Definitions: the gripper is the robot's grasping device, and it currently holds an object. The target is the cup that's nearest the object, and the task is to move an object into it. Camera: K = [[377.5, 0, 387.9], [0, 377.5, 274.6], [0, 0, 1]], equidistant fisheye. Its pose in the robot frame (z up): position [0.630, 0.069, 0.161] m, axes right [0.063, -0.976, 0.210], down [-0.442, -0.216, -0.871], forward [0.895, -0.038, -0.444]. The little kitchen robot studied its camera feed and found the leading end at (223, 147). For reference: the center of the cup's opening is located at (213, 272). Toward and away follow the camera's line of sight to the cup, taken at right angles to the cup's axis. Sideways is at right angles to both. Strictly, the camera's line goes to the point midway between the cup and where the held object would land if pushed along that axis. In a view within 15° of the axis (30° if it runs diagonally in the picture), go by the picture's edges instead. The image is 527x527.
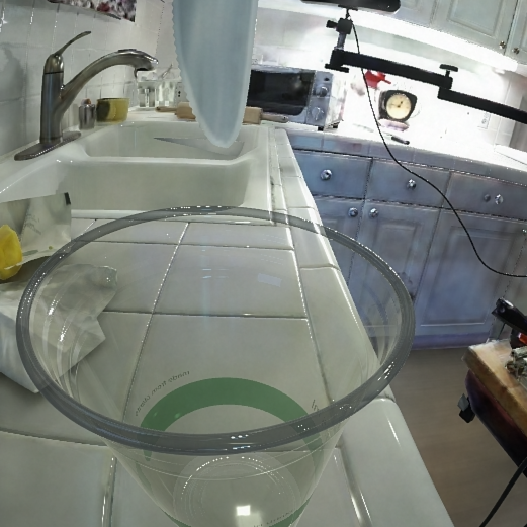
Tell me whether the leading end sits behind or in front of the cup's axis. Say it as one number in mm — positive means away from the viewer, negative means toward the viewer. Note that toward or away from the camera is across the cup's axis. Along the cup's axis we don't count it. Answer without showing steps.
-2.2
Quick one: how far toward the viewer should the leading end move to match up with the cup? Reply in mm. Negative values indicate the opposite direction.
-2.2
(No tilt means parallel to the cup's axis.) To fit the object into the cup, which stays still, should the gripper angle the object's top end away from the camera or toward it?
Angle the top end 3.4 degrees away from the camera.
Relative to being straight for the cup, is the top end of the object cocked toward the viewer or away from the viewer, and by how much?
Toward the viewer, 3.4°
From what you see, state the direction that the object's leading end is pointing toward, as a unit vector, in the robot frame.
[0.11, -0.08, -0.99]
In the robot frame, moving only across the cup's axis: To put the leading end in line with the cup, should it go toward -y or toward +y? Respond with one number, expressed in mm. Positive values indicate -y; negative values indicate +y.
-1.8
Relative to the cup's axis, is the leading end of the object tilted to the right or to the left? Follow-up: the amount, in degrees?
6.9° right
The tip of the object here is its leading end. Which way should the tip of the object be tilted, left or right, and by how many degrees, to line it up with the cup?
Left, 6.9 degrees
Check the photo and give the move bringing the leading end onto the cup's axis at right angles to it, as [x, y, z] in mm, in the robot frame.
[1.5, 1.8, 0.0]
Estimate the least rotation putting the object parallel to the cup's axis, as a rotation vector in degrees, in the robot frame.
[5, 6, 0]
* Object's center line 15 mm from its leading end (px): (223, 71)
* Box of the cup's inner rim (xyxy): [25, 207, 404, 430]
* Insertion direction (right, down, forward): [-0.21, 0.87, 0.44]
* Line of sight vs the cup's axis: 60.9°
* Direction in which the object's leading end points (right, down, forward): [-0.12, 0.83, 0.54]
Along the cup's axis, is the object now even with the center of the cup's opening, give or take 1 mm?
No
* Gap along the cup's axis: 29.2 mm
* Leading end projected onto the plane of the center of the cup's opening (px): (217, 277)
